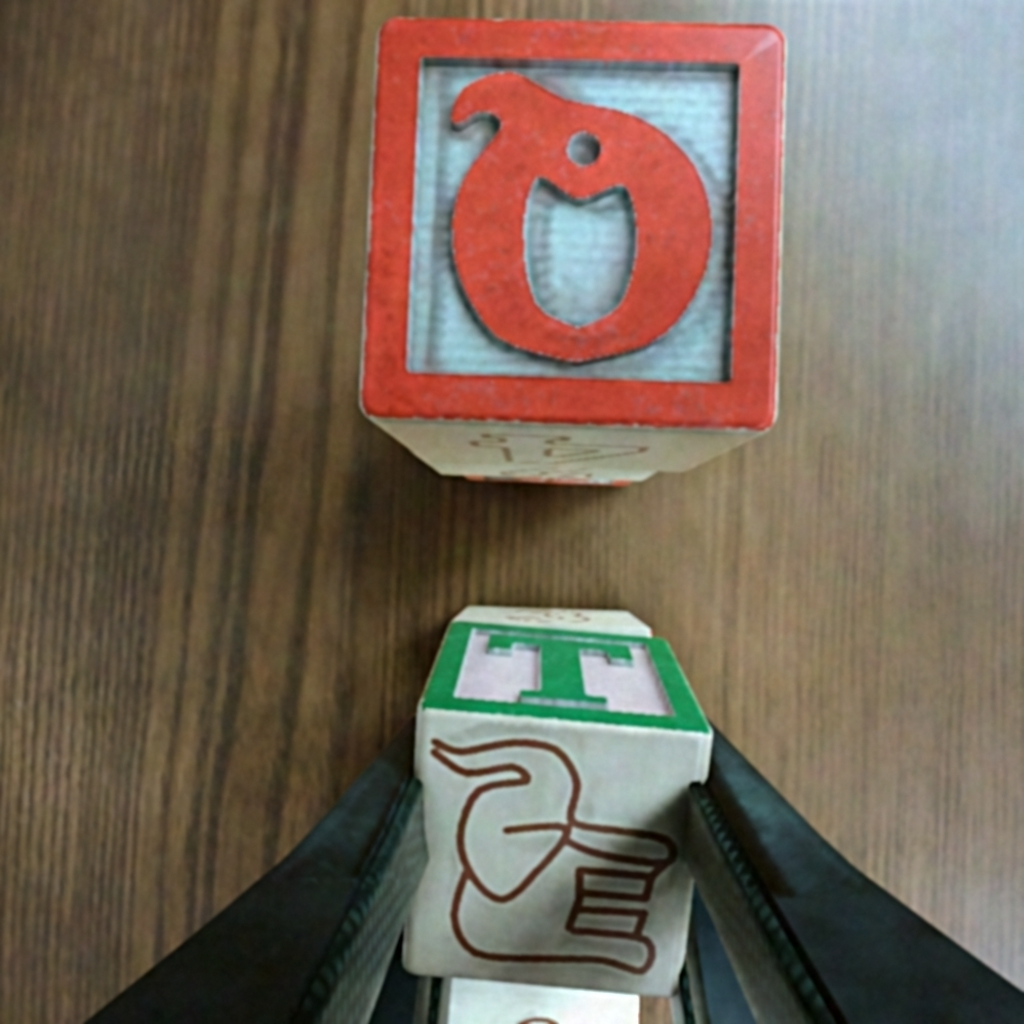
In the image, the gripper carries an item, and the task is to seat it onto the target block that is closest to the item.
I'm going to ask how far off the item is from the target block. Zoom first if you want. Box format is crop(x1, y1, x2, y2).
crop(380, 470, 830, 920)
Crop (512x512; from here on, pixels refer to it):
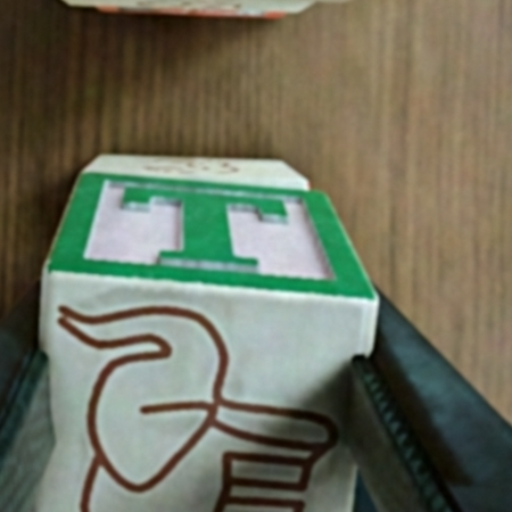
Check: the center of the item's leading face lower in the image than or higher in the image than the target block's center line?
higher
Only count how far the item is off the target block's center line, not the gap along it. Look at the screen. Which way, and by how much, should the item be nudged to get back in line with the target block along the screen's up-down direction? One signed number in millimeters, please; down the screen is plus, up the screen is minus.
+0.8 mm
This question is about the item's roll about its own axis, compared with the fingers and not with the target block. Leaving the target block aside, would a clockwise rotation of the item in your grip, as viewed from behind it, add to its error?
Yes
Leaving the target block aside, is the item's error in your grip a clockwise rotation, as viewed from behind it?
Yes
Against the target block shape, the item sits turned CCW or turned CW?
CW
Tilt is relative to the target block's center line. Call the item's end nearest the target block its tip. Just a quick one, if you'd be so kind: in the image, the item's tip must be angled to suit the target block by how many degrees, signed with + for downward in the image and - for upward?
+11°
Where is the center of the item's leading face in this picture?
(192, 296)
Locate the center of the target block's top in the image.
(190, 293)
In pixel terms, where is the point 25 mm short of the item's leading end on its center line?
(195, 412)
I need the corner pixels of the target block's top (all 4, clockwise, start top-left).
(76, 172), (312, 180), (306, 416), (68, 406)
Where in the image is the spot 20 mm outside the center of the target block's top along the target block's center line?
(192, 338)
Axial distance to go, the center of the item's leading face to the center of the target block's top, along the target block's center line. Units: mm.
Unclear when looking along the axis: about 0 to 7 mm. A look from the side would help.
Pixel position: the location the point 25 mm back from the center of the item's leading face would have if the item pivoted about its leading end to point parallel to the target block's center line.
(196, 360)
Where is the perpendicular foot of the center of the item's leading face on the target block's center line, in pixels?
(190, 303)
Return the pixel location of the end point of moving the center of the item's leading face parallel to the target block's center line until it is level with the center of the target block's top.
(191, 286)
